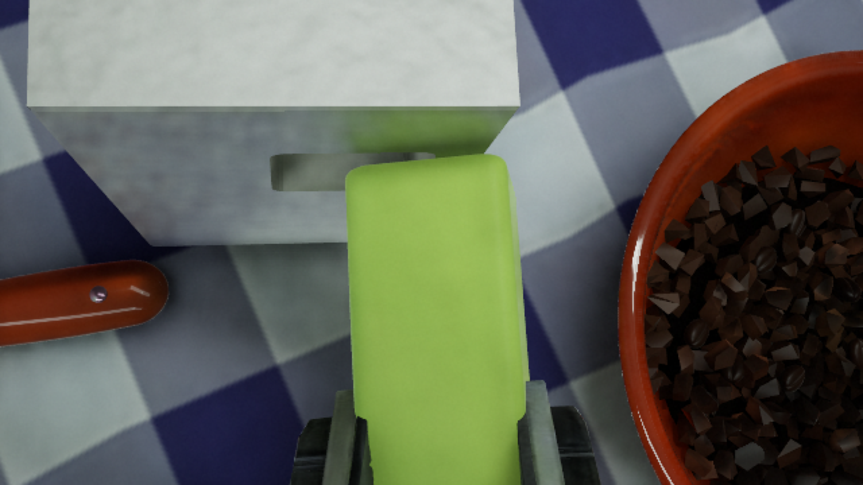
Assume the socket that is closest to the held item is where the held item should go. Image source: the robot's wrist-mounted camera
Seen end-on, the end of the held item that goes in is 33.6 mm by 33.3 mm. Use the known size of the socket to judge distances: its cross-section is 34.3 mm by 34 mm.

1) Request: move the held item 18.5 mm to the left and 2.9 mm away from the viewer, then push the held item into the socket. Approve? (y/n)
No. Twist the held item 17 degrees clockwise, as seen from its back end. Then make that move, and push it straight in.

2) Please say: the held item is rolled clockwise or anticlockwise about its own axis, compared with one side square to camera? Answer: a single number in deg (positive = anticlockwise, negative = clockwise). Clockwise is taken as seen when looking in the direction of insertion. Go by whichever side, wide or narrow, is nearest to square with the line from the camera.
8

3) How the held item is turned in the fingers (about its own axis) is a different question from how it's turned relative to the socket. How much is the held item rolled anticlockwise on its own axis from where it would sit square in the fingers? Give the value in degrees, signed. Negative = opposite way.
6
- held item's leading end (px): (434, 175)
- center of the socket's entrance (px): (349, 173)
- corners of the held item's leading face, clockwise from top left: (343, 164), (502, 148), (513, 185), (376, 197)
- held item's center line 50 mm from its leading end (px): (447, 408)
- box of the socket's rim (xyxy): [268, 152, 438, 191]
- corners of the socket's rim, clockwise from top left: (268, 153), (438, 152), (416, 189), (272, 191)
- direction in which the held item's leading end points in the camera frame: [-0.06, -0.98, 0.18]
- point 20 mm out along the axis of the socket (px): (352, 263)
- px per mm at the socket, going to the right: 4.6
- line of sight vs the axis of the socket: 76 degrees
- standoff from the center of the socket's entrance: 1.9 mm
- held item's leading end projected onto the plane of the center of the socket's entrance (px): (433, 166)
